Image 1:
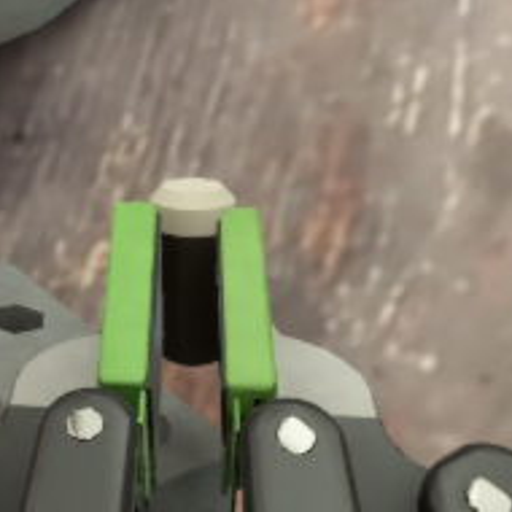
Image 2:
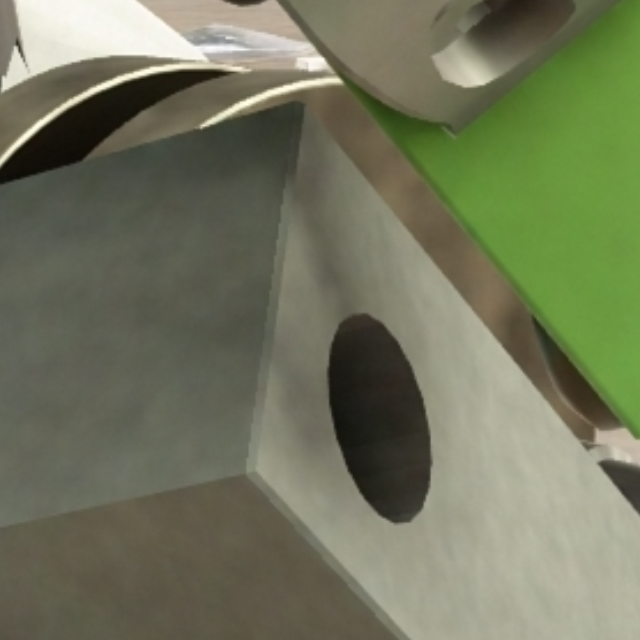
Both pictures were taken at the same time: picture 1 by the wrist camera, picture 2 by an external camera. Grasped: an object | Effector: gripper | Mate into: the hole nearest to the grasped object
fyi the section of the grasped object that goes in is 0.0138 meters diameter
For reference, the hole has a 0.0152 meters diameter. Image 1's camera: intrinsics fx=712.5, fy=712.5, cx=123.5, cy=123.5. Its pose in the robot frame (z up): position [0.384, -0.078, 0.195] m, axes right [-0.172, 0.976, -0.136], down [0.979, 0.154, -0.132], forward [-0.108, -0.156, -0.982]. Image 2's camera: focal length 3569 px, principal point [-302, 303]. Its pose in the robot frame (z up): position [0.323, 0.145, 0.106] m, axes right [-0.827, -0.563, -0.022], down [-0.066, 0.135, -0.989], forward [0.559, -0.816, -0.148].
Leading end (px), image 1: [192, 353]
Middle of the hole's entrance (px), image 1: [130, 424]
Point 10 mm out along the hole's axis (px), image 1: [137, 374]
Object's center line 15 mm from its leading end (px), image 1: [192, 269]
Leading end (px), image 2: [555, 335]
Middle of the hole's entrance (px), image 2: [380, 417]
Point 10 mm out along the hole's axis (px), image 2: [509, 389]
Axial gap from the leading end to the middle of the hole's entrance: 18.1 mm
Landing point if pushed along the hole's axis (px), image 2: [313, 391]
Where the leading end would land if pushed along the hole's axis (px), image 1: [177, 446]

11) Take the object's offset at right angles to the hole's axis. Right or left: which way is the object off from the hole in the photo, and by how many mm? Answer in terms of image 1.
Right, 9.0 mm

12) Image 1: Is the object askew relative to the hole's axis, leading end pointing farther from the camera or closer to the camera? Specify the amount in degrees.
1° closer

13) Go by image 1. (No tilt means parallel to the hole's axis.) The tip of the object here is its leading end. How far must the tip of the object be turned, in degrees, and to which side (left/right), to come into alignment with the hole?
8 degrees, left

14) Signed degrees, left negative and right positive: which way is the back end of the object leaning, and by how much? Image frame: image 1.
-8°

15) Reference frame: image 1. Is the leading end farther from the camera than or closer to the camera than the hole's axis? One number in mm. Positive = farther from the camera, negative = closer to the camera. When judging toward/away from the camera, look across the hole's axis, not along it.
-3.9
